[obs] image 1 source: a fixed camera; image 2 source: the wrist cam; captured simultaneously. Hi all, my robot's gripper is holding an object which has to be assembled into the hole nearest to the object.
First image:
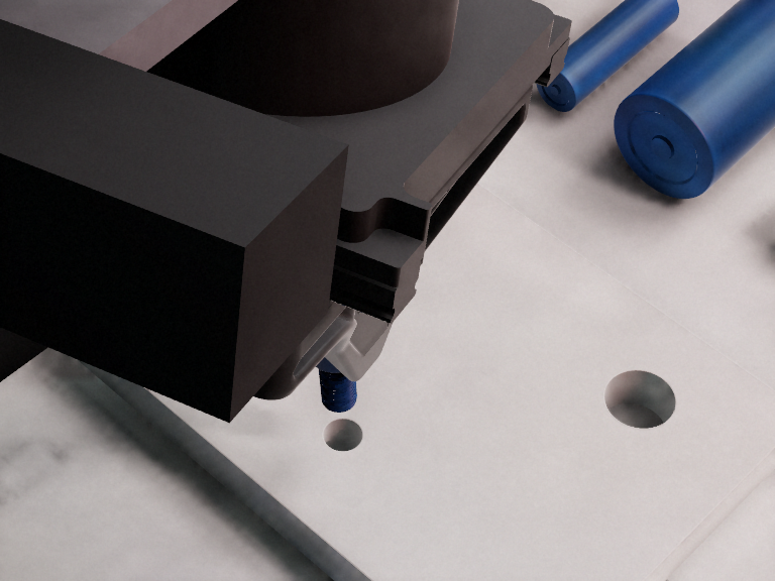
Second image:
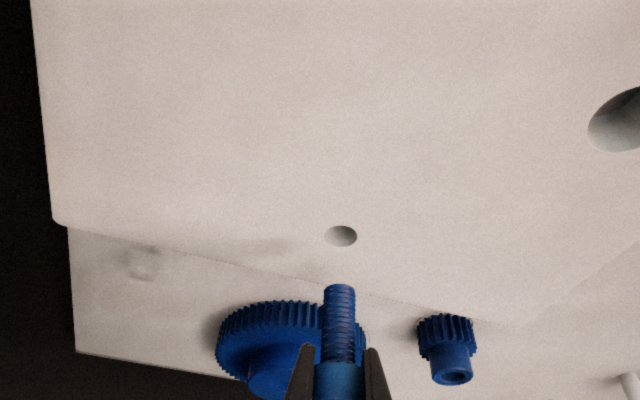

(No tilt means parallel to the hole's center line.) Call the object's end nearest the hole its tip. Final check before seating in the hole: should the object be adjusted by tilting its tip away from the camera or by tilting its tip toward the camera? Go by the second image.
It should be adjusted by tilting its tip 4° away from the camera.

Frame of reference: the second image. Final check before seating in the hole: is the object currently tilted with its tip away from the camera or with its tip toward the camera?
It is tilted with its tip 4° toward the camera.

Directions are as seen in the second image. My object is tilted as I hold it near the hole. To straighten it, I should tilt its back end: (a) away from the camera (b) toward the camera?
b

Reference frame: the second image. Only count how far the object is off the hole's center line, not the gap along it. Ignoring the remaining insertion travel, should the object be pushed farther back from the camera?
No.
